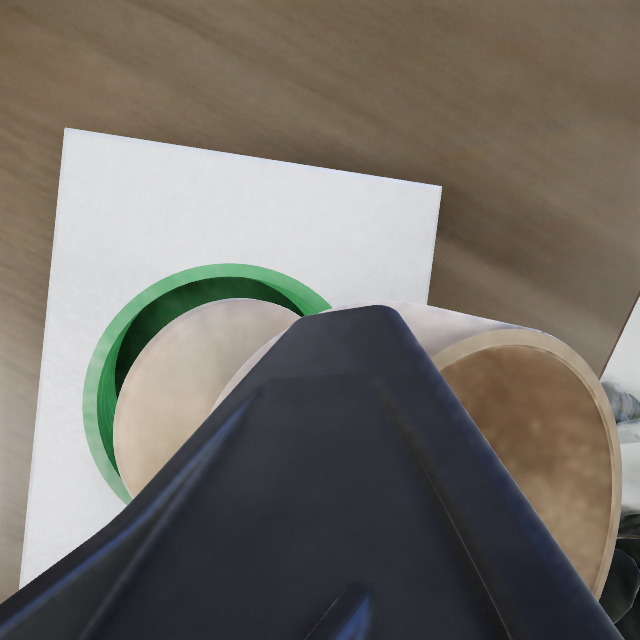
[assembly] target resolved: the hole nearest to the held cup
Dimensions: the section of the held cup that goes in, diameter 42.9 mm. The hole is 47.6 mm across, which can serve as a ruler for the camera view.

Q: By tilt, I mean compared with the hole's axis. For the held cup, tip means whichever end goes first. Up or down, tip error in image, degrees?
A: Up 3°
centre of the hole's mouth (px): (231,404)
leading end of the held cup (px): (232,417)
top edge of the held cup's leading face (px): (234,296)
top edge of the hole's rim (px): (229,275)
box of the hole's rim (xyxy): [96, 277, 355, 528]
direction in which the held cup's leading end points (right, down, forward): [-0.56, -0.12, 0.82]
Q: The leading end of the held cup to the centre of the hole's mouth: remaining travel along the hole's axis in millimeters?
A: Hard to tell from nearly end-on: about 0 to 12 mm. A side view would settle it.
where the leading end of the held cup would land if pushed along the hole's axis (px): (229,405)
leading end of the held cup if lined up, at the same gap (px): (234,415)
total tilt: 24 deg
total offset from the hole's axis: 0 mm
